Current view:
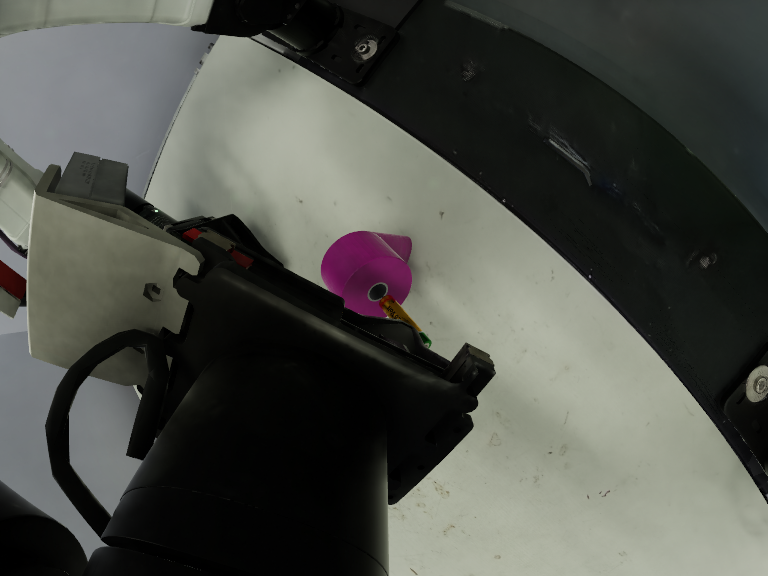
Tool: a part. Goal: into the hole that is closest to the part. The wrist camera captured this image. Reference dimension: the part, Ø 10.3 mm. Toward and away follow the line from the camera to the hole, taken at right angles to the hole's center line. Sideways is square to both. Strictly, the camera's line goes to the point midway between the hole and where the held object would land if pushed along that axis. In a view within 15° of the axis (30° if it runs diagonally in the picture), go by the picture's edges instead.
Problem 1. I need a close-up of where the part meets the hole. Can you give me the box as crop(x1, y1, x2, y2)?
crop(350, 250, 450, 350)
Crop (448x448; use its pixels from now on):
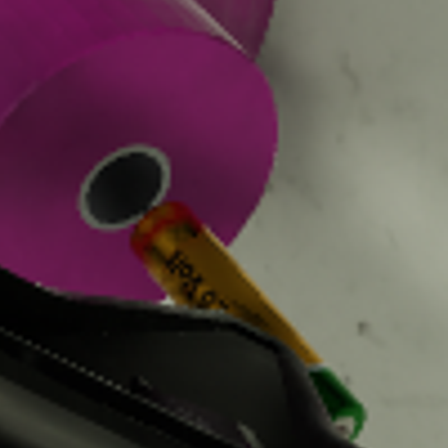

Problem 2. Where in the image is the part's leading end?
[159, 228]

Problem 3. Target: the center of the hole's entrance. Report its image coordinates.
[125, 188]

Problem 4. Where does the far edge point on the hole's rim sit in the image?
[143, 211]

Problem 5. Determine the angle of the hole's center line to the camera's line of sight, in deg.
46

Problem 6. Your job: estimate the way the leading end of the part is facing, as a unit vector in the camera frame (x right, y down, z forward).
[-0.50, -0.58, 0.64]

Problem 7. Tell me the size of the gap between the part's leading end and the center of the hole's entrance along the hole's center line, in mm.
10.2

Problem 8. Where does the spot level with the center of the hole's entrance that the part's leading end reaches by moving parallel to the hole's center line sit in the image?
[126, 186]

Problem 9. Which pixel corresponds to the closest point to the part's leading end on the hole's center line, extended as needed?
[158, 230]
